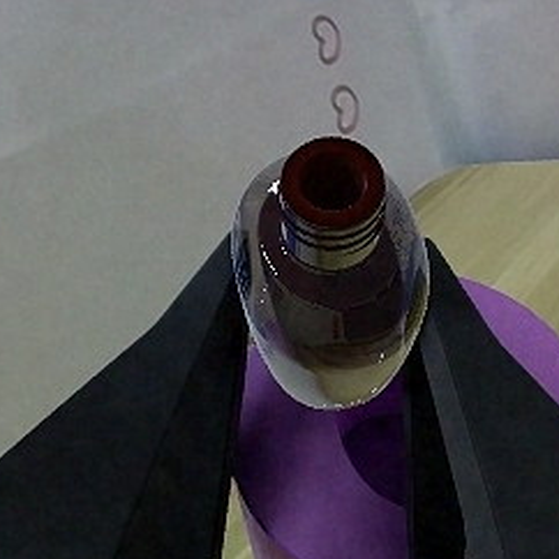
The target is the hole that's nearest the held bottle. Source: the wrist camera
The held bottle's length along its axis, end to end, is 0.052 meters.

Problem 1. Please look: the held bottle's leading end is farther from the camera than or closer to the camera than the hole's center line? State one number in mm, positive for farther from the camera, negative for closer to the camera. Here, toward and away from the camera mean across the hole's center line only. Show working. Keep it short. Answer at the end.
Leading end at (326, 324), hole at (419, 415)
Gap along the axis ≈ 7.0 mm
Pushed straight in, it lands at (326, 346)
Its miss has a component of 58.7 px farther from the camera
Scale that way ≈ 4.69 px/mm
Offset = 58.7 / 4.69 = 12.5 mm
Answer: 12.5

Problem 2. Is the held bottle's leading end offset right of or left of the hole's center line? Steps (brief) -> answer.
Leading end at (326, 324), hole at (419, 415)
Gap along the axis ≈ 7.0 mm
Pushed straight in, it lands at (326, 346)
Its miss has a component of 99.2 px left
Scale that way ≈ 5.53 px/mm
Offset = 99.2 / 5.53 = 17.9 mm
Answer: left

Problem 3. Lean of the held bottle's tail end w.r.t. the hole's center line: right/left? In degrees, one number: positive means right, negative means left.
3

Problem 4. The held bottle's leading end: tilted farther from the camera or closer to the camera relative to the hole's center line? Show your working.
Leading end at (326, 324)
50 mm back along its center line: (332, 190)
If it were straight, that would be at (327, 93)
The difference has a component of 80.3 px closer to the camera
At about 5.22 px/mm, that's 80.3 / 5.22 = 15.4 mm
Its tail end leans asin(15.4 / 50) = 18° that way, so its leading end points farther from the camera
Answer: farther

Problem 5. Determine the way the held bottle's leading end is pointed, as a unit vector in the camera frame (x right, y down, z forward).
[0.03, 0.31, 0.95]

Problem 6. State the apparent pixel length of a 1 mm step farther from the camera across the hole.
4.9

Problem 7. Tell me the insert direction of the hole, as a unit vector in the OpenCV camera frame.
[0.03, 0.59, 0.81]
